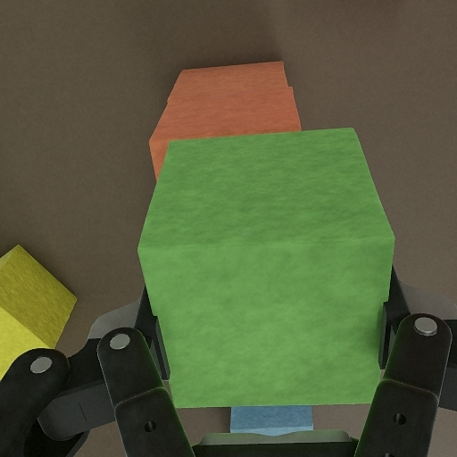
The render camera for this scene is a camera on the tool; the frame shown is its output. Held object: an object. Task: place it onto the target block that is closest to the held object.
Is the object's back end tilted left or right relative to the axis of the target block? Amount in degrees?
right, 1.5°
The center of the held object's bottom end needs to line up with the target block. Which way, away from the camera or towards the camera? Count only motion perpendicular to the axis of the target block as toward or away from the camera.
away
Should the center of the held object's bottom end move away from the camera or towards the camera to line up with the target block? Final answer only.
away
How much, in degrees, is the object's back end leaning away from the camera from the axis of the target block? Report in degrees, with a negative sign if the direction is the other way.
4.7
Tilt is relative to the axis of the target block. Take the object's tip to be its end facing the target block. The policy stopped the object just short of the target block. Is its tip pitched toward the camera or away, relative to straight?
Its tip is pitched toward the camera.
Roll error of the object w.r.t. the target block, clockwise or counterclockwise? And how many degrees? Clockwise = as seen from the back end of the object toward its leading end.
clockwise, 1.4°
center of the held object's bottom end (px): (264, 210)
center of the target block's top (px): (231, 201)
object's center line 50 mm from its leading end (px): (269, 305)
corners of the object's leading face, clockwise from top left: (168, 139), (353, 126), (346, 270), (192, 278)
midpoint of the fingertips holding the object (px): (266, 254)
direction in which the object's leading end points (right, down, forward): [0.03, -0.58, 0.82]
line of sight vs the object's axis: 33.2°
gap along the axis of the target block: 29.1 mm
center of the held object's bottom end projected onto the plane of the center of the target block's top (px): (264, 177)
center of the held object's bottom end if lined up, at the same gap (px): (227, 237)
